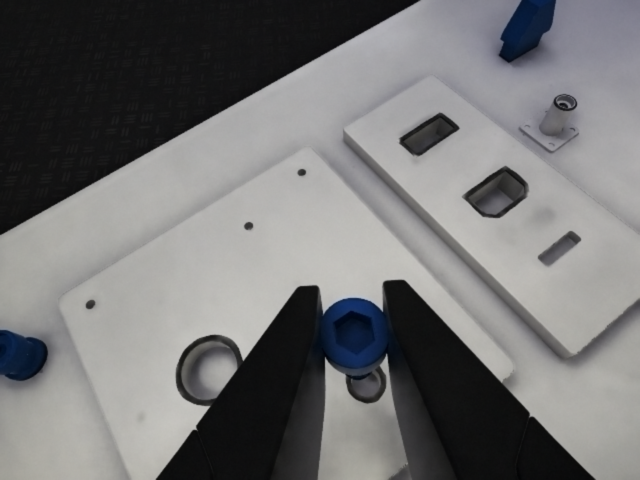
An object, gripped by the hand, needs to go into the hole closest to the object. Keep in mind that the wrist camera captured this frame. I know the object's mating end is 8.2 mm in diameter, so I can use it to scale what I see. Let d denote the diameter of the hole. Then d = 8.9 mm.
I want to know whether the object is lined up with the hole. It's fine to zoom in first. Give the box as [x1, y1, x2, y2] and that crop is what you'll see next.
[310, 330, 410, 430]
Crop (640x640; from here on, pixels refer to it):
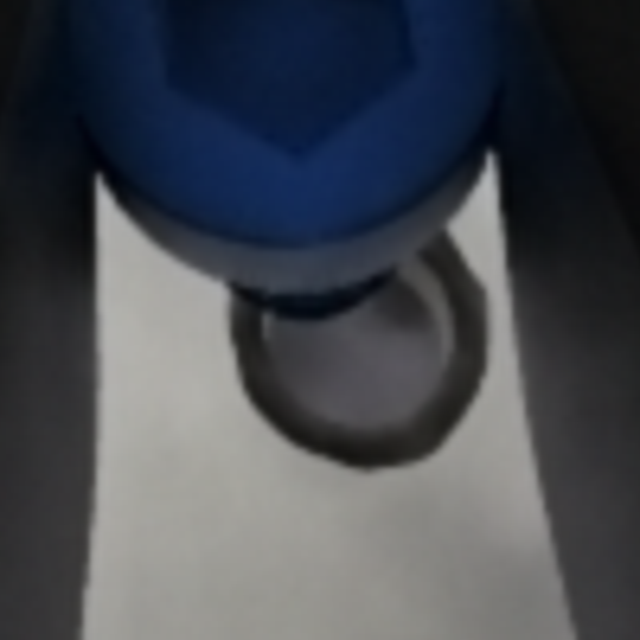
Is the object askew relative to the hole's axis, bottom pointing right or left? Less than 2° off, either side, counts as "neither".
neither
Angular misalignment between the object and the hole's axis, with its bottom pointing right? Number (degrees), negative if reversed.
1
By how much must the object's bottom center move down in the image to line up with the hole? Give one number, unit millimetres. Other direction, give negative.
0
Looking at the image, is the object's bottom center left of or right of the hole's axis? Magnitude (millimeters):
3 mm left
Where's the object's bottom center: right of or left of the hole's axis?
Left
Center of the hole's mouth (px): (358, 325)
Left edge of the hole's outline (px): (262, 327)
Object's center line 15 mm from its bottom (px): (291, 112)
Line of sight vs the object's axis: 11°
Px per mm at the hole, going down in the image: 22.1
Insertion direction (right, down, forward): [0.08, 0.45, 0.89]
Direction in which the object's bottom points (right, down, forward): [0.10, 0.46, 0.88]
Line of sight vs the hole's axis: 8°
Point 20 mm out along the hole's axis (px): (368, 252)
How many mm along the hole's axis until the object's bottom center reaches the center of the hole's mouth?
Hard to tell from nearly end-on: about 25 to 40 mm. A side view would help.
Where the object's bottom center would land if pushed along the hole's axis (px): (299, 330)
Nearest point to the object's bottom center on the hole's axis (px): (376, 199)
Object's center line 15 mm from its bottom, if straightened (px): (302, 115)
